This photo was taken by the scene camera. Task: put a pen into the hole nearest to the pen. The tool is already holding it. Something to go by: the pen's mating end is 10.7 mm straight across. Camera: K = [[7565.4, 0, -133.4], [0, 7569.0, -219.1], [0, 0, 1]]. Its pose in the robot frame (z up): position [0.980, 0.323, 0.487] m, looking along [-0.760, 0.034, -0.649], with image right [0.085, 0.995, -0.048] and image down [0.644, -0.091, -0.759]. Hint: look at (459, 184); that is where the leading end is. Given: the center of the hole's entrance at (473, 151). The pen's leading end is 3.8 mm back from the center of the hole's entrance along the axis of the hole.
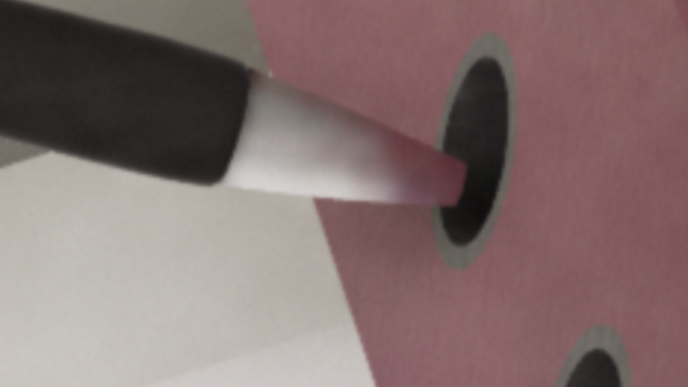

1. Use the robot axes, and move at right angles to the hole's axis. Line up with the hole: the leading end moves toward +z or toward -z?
-z
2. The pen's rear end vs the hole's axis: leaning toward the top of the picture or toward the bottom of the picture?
Up
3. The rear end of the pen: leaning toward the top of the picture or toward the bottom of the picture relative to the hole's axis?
Up
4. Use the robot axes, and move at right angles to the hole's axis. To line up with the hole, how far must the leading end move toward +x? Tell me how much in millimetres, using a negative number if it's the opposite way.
-8.6
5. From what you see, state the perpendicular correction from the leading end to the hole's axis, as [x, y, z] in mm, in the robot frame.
[-8.6, -1.2, -3.6]
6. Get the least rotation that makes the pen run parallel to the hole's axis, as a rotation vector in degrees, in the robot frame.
[-2, 3, 10]
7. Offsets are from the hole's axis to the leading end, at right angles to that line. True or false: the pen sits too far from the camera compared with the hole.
False
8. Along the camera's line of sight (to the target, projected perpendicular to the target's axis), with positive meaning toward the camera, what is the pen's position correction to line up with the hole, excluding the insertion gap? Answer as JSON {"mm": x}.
{"mm": -9.0}
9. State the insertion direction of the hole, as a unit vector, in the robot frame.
[0.00, 0.94, -0.33]
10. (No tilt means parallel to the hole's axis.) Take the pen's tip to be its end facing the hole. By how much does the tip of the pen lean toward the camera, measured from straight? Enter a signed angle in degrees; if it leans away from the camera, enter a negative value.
9°
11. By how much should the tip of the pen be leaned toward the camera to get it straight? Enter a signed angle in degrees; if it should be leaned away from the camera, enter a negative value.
-9°
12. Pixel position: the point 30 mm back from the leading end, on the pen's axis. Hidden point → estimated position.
(84, 87)
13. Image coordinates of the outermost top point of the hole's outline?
(488, 56)
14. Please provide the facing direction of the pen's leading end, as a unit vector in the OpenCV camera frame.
[0.96, 0.25, 0.09]
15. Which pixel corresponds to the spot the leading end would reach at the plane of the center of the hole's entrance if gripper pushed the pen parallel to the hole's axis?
(506, 192)
